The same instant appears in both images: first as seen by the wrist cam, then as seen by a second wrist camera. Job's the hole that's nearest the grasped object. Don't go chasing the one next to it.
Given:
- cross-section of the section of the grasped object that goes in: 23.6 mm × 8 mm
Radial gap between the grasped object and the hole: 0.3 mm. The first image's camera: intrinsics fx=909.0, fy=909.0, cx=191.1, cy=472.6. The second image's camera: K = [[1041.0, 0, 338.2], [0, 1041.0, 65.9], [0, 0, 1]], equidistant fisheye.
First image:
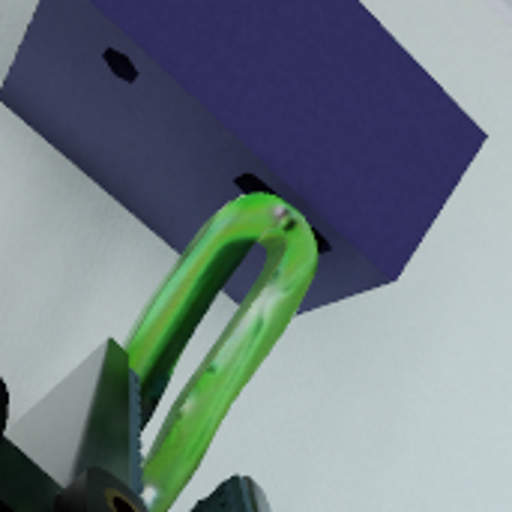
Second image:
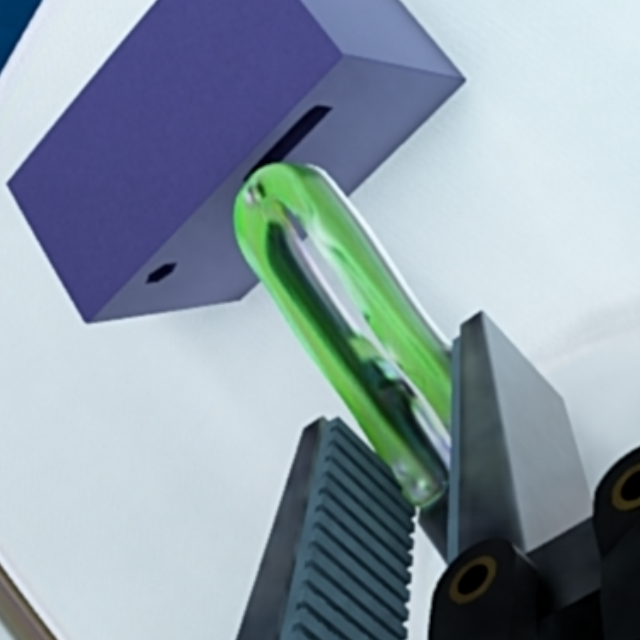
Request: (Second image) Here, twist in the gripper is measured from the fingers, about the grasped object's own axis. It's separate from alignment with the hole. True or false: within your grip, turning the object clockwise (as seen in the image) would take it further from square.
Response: False
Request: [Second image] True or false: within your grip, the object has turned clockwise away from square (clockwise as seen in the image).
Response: False
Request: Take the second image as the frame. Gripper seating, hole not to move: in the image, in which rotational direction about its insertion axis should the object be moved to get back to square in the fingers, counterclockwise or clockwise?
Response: Clockwise
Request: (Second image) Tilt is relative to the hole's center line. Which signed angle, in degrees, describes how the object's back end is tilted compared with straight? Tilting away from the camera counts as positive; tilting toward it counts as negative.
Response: -3.1°
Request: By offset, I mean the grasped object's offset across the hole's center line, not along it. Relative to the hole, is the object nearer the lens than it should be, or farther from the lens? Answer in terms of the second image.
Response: Nearer
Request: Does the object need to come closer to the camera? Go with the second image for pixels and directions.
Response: No.
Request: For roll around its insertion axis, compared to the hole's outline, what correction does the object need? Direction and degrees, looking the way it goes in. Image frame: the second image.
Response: Clockwise 4.2°
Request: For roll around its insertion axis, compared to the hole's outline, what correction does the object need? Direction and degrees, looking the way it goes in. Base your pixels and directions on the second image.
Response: Clockwise 4.2°
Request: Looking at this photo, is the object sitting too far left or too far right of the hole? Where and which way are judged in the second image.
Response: It's sitting too far left.
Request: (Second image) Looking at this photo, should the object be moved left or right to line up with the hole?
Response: It should be moved right.
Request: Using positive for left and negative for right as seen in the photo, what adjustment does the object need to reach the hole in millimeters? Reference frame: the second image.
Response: -8.0 mm
